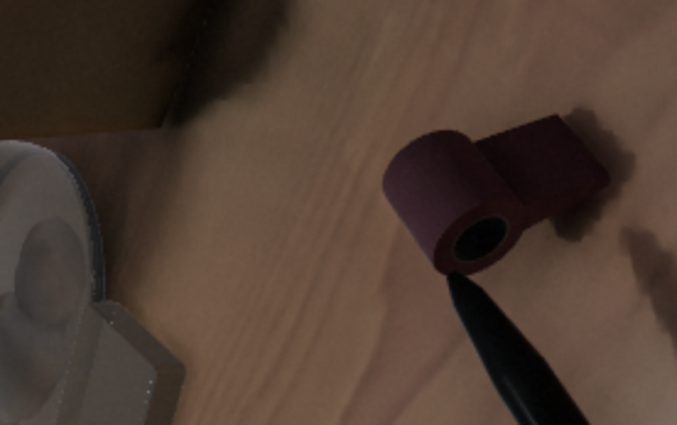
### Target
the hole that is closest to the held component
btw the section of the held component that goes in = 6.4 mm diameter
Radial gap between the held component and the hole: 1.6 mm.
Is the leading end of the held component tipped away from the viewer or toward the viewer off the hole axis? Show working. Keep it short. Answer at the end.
Leading end at x=451, y=273
20 mm back along its center line: x=521, y=374
If it were straight, that would be at x=519, y=370
The difference has a component of 4.6 px away from the viewer
At about 2.93 px/mm, that's 4.6 / 2.93 = 1.6 mm
Its tail end leans asin(1.6 / 20) = 5° that way, so its leading end points toward the viewer
So: toward
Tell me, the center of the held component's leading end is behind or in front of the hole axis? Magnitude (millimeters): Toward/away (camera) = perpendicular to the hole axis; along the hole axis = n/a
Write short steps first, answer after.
Leading end at x=451, y=273, hole at x=480, y=239
Gap along the axis ≈ 4.8 mm
Pushed straight in, it lands at x=436, y=251
Its miss has a component of 15.3 px toward the viewer
Scale that way ≈ 3.55 px/mm
Offset = 15.3 / 3.55 = 4.3 mm
So: 4.3 mm in front
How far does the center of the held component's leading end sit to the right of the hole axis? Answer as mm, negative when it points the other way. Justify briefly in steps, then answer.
Leading end at x=451, y=273, hole at x=480, y=239
Gap along the axis ≈ 4.8 mm
Pushed straight in, it lands at x=436, y=251
Its miss has a component of 43.2 px to the left
Scale that way ≈ 6.4 px/mm
Offset = 43.2 / 6.4 = 6.8 mm
So: -6.8
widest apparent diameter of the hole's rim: 61 px
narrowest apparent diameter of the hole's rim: 33 px
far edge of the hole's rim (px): x=489, y=253
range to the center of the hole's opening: 14.4 cm
